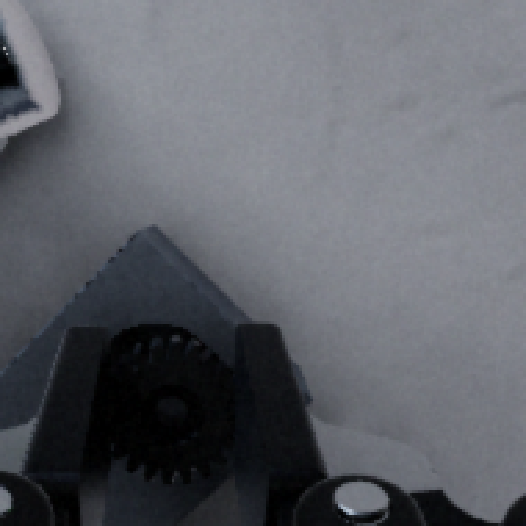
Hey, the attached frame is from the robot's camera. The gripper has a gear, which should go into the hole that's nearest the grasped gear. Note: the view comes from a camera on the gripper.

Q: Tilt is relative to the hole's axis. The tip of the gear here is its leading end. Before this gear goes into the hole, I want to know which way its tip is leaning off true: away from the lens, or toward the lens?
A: Away from the lens
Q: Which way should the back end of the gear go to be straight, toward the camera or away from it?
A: Away from the camera, by 8°.
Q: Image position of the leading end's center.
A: [171, 401]
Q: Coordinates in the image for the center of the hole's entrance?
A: [156, 390]
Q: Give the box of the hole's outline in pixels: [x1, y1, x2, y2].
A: [89, 323, 225, 453]
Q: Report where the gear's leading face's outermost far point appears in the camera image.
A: [151, 462]
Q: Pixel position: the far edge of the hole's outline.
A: [136, 450]
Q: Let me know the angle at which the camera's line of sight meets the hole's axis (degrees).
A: 17°
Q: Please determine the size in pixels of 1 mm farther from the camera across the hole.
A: 5.6
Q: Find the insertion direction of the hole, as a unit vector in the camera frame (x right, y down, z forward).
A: [0.03, -0.02, 1.00]
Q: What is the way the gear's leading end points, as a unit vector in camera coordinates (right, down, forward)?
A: [-0.05, 0.11, 0.99]
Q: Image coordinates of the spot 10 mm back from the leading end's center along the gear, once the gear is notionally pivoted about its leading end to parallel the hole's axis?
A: [166, 420]
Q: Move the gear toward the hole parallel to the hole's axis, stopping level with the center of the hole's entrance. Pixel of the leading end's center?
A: [174, 392]
